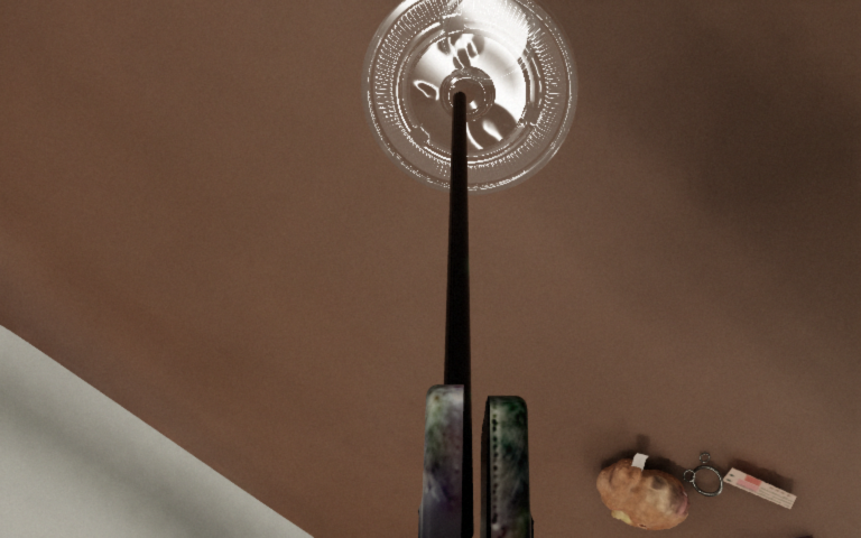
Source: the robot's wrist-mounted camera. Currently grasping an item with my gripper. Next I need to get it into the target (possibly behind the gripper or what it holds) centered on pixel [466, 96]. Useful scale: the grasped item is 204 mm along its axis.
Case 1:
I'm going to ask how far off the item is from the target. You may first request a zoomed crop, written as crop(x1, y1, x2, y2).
crop(340, 0, 720, 380)
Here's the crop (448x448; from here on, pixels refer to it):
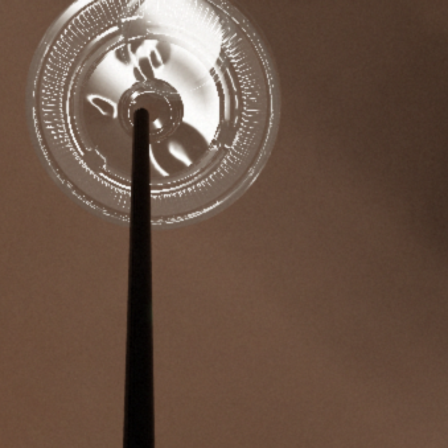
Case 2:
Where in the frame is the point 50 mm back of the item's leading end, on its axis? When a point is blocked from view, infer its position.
[140, 173]
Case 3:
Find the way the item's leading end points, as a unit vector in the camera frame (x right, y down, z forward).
[0.04, -0.57, 0.82]
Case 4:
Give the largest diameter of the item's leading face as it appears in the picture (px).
16 px
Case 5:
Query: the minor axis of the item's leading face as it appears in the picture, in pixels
15 px
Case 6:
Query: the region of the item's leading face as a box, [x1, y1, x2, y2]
[133, 107, 149, 123]
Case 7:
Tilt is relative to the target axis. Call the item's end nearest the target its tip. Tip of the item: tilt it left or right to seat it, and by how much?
Right by 7°
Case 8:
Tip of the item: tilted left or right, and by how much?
Left by 7°
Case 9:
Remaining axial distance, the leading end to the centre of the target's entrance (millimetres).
26 mm
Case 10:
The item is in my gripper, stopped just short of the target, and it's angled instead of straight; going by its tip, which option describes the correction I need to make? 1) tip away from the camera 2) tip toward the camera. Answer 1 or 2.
1
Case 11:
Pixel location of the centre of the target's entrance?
[149, 114]
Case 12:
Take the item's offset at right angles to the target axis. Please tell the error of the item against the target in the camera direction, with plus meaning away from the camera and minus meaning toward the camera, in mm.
-7 mm
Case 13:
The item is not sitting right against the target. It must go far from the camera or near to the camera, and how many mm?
Far from the camera, by 7 mm.
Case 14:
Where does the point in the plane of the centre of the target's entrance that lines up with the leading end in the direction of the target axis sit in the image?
[148, 95]
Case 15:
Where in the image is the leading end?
[141, 115]
